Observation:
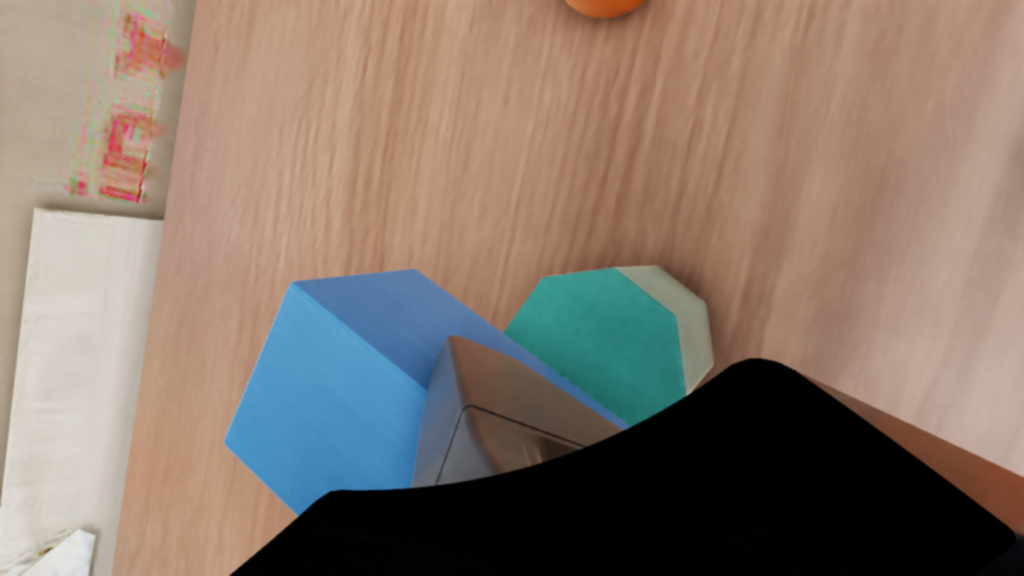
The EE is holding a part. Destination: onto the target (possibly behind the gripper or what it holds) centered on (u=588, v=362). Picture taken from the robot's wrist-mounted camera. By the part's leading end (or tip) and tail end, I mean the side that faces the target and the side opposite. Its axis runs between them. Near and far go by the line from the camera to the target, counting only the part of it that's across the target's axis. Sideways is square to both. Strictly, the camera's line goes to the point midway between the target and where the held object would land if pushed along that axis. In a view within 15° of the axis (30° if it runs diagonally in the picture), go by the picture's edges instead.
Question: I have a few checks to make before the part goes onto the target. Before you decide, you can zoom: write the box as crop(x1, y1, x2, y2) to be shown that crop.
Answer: crop(290, 6, 860, 576)
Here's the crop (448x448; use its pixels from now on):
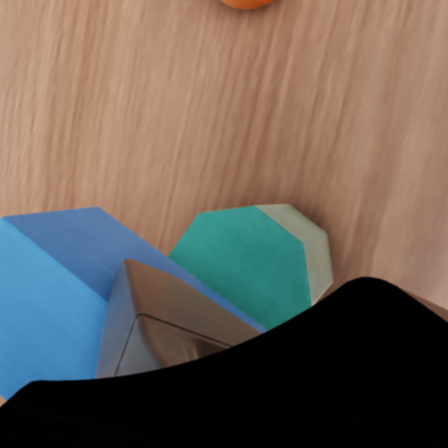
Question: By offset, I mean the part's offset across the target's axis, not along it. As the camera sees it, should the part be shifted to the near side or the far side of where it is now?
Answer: the near side
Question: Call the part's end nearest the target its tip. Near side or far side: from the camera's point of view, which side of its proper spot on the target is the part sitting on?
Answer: Far side
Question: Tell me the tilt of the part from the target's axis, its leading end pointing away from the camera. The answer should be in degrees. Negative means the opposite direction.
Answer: -4
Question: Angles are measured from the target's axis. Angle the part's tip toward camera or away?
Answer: away
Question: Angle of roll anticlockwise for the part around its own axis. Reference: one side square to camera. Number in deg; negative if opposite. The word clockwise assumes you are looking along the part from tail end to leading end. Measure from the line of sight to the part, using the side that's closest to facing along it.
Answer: 24
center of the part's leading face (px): (174, 339)
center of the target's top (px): (234, 280)
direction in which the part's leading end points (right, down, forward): [0.44, -0.09, 0.89]
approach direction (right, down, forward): [0.40, -0.04, 0.92]
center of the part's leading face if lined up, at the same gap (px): (198, 297)
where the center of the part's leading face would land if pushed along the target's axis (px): (214, 315)
